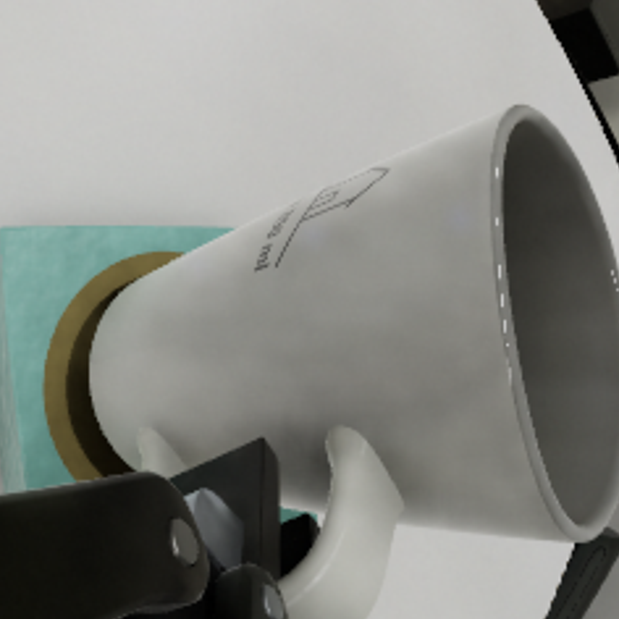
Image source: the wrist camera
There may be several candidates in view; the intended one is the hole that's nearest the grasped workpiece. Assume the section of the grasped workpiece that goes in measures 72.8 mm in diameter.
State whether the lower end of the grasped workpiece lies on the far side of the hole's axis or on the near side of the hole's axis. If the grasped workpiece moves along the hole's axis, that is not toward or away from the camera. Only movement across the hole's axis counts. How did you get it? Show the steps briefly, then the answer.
Leading end at [183, 377], hole at [175, 387]
Gap along the axis ≈ 8.0 mm
Pushed straight in, it lands at [171, 377]
Its miss has a component of 4.4 px to the near side
Scale that way ≈ 2.61 px/mm
Offset = 4.4 / 2.61 = 1.7 mm
So: Near side
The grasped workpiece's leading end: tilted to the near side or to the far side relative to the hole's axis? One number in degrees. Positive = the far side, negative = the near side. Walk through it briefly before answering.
If it were straight, the grasped workpiece would be seen about 30° from end-on
It's seen about 37° from end-on
Its tail end leans 37 - 30 = 7° to the far side, so its leading end points to the near side
So: -7
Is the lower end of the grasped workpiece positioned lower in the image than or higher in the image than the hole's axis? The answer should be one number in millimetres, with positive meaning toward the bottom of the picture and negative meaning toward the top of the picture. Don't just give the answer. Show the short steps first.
Leading end at [183, 377], hole at [175, 387]
Gap along the axis ≈ 8.0 mm
Pushed straight in, it lands at [171, 377]
Its miss has a component of 9.6 px toward the top of the picture
Scale that way ≈ 2.98 px/mm
Offset = 9.6 / 2.98 = 3.2 mm
So: -3.2
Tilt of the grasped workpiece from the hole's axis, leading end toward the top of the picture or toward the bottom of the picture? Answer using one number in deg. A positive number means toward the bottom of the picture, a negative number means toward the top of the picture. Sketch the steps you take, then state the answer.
Leading end at [183, 377]
50 mm back along its center line: [296, 361]
If it were straight, that would be at [279, 378]
The difference has a component of 17.5 px toward the top of the picture
At about 3.84 px/mm, that's 17.5 / 3.84 = 4.6 mm
Its tail end leans asin(4.6 / 50) = 5° that way, so its leading end points toward the bottom of the picture
So: 5
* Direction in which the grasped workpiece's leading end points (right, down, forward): [-0.66, 0.13, 0.74]
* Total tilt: 9 deg
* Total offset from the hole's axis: 3.6 mm
